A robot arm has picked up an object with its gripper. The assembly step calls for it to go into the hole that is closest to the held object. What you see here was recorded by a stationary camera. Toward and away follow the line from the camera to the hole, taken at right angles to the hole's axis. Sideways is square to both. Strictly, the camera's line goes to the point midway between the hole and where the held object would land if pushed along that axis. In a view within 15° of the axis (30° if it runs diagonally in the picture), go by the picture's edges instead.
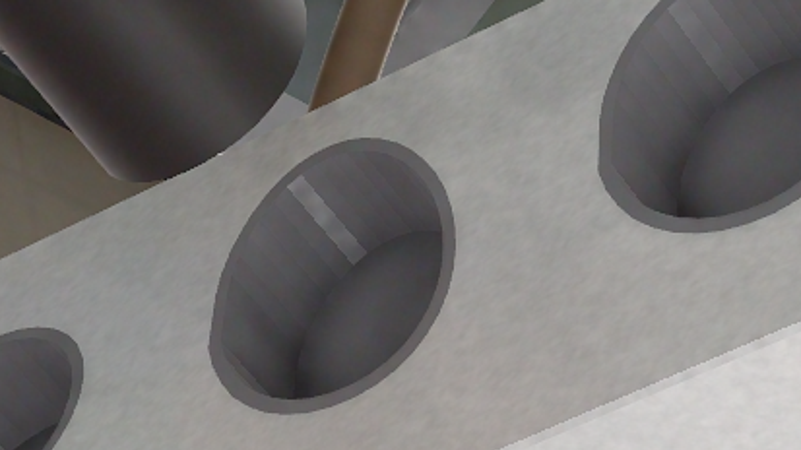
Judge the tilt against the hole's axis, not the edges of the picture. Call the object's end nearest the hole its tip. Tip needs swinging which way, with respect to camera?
Away from the camera.

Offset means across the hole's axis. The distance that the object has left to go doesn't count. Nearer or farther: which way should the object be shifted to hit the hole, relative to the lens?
Nearer

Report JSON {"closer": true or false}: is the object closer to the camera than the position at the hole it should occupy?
{"closer": false}

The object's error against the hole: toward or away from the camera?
Away
